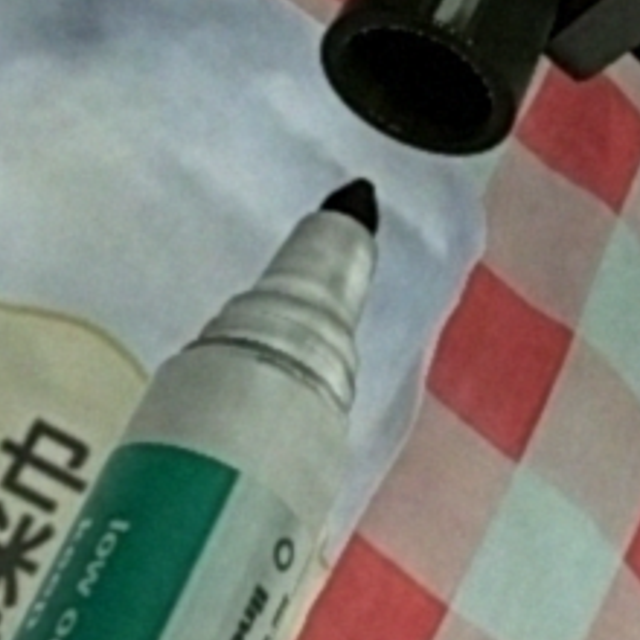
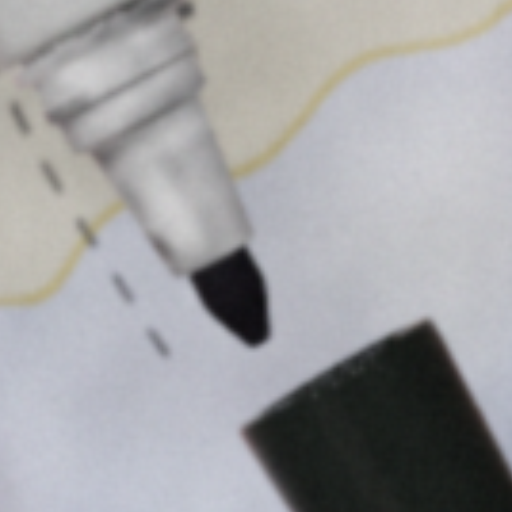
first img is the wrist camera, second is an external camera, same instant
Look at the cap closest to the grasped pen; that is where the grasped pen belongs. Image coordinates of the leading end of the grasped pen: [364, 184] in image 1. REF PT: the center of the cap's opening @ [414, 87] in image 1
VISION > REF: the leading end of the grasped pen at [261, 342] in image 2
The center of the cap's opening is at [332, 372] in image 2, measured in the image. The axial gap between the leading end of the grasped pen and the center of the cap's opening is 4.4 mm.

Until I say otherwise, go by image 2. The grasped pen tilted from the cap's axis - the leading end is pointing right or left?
Left
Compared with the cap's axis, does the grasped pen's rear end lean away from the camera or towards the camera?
Towards
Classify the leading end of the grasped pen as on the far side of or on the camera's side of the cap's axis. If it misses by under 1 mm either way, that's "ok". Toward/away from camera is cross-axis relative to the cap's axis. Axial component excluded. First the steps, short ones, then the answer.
Image 2: leading end at [261, 342], cap at [332, 372]
Image 1: leading end at [364, 184], cap at [414, 87]
Let g be the gap along the axis, d the offset away from image 2's camera, and s the offset to the right in image 2
s ≈ -3.5 mm
In image 2 it looks 4.8 mm out along the axis: 1.0 g + 0.04 d = 4.8
In image 1 it looks 9.8 mm out along the axis: 0.76 g + 0.6 d - 0.23 s = 9.8
Solving: g = 4.4 mm, d = 9.4 mm
Answer: Far side
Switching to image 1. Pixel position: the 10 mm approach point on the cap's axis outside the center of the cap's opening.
[371, 173]
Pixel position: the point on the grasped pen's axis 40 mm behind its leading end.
[181, 565]
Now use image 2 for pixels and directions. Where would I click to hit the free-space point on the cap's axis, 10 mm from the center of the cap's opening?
[262, 251]
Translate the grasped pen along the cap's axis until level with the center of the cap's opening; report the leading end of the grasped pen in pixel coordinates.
[290, 392]
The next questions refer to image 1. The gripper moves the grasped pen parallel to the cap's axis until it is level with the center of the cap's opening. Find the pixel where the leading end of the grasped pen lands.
[382, 149]
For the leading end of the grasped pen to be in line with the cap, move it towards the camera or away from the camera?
Towards
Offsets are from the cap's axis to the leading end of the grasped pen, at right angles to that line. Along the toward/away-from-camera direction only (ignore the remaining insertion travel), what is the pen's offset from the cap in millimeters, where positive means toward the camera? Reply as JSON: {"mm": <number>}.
{"mm": -9.9}
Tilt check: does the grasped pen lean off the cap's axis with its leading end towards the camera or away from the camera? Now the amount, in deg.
Away, 10°
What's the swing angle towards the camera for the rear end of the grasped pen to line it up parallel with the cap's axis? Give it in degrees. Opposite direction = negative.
-10
